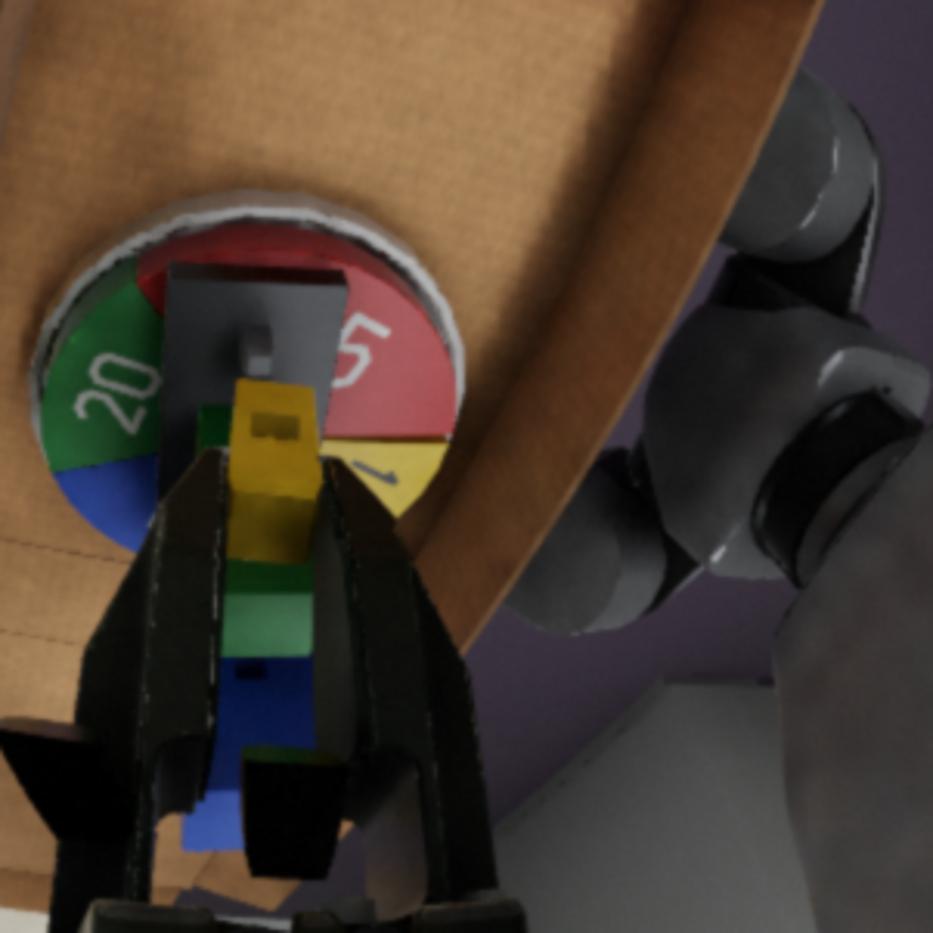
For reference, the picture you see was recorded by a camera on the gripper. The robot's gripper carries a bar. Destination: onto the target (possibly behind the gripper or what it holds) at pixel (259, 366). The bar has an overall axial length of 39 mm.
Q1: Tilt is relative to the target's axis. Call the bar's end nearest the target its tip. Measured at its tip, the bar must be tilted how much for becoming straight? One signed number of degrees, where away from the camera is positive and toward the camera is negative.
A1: -13°
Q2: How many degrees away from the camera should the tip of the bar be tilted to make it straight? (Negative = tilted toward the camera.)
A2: -13°
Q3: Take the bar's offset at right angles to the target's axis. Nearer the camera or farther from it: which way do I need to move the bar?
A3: Farther from it.
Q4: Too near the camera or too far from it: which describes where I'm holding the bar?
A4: Too near the camera.
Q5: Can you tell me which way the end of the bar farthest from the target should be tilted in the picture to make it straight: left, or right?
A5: Right
